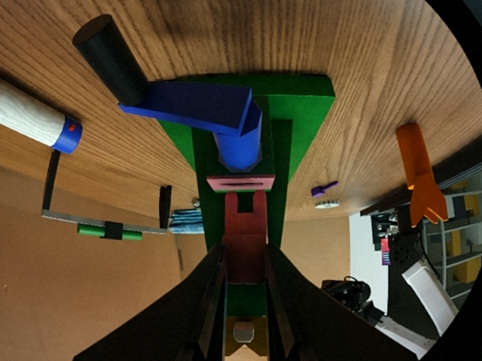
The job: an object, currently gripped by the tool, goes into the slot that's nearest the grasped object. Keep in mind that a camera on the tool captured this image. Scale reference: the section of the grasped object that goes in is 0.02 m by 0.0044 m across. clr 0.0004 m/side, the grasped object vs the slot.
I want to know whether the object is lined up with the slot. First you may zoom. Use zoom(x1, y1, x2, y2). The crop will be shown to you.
zoom(160, 160, 310, 310)
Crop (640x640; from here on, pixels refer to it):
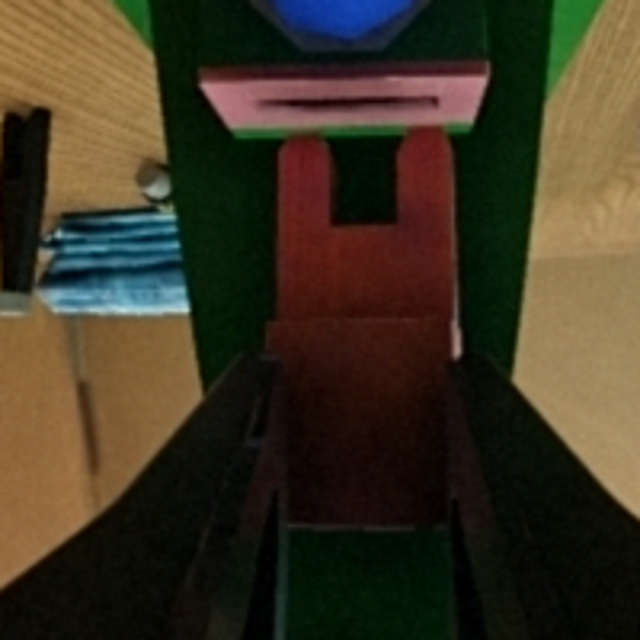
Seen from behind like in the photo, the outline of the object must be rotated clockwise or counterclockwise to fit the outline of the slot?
clockwise
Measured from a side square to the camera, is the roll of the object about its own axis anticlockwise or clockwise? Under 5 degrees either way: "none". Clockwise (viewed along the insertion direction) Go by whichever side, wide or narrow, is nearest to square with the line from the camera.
Anticlockwise
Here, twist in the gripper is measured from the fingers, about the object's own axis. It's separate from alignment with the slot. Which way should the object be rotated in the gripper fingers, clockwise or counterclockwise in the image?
Clockwise
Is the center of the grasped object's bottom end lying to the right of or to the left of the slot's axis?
Right
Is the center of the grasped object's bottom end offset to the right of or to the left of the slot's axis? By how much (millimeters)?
2 mm right
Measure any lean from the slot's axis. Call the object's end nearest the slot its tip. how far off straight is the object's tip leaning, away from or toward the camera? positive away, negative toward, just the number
+5°
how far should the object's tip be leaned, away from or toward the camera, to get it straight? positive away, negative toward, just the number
-5°
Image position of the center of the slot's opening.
(346, 105)
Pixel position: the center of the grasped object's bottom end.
(365, 132)
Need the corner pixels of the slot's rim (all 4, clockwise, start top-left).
(256, 101), (435, 96), (433, 109), (262, 113)
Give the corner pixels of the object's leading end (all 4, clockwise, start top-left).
(282, 131), (446, 122), (448, 132), (289, 141)
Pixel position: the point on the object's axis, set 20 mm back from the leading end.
(367, 300)
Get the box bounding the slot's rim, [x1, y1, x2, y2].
[256, 96, 435, 113]
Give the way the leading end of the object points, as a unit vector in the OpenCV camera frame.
[0.00, -0.93, 0.36]
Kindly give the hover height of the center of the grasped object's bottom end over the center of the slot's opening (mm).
3
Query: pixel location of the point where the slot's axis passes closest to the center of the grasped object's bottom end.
(347, 131)
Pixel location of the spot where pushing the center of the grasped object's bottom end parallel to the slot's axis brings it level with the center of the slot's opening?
(365, 105)
